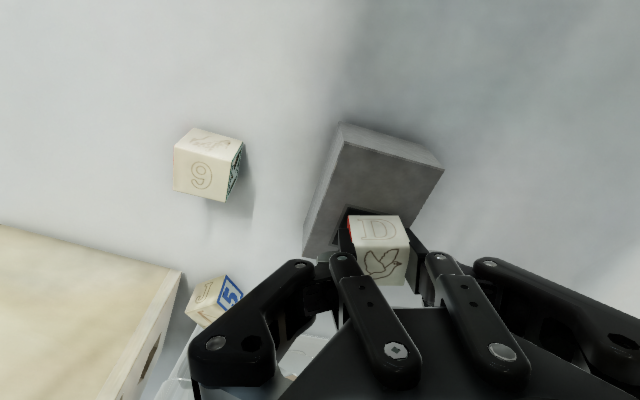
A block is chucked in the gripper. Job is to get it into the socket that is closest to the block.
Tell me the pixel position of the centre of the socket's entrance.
[362, 231]

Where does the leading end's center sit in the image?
[370, 234]

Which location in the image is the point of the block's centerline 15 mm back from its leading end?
[374, 249]

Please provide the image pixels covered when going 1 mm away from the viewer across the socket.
1.2

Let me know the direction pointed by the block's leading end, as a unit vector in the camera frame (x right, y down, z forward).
[0.00, -0.50, 0.87]

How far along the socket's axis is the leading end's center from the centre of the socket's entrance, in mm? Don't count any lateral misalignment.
1.7 mm

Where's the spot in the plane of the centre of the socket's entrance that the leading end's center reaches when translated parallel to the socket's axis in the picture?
[370, 232]

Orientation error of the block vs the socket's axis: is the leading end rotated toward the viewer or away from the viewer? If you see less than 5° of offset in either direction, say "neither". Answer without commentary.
neither

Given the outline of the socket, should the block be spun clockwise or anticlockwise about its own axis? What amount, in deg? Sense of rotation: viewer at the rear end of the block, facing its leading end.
clockwise, 17°

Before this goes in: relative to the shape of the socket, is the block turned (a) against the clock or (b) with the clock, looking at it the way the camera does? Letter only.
a

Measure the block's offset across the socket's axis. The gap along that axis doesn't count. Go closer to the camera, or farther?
Closer.

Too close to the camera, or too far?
Too far.
